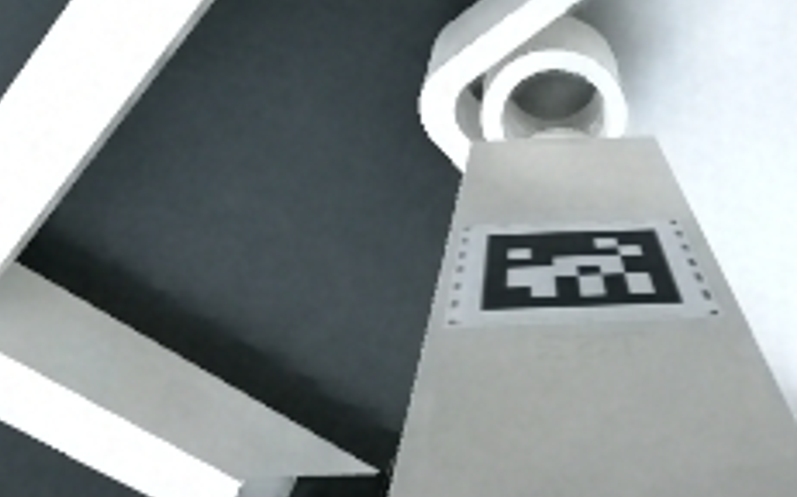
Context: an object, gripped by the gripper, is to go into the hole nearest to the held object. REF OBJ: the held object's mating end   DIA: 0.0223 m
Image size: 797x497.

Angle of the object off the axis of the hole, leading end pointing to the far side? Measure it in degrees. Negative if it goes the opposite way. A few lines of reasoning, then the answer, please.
If it were straight, the object would be seen about 28° from end-on
It's seen about 18° from end-on
Its back end leans 28 - 18 = 10° to the near side, so its leading end points to the far side
So: 10
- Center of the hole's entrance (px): (555,120)
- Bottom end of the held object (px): (560,176)
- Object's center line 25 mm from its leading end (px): (565,222)
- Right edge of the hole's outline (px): (609,116)
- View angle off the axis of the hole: 24°
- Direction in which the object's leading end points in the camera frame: [-0.06, -0.28, 0.96]
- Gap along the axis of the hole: 30.4 mm
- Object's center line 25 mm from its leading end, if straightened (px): (565,245)
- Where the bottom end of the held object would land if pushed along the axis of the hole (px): (555,113)
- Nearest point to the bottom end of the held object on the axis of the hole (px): (560,184)
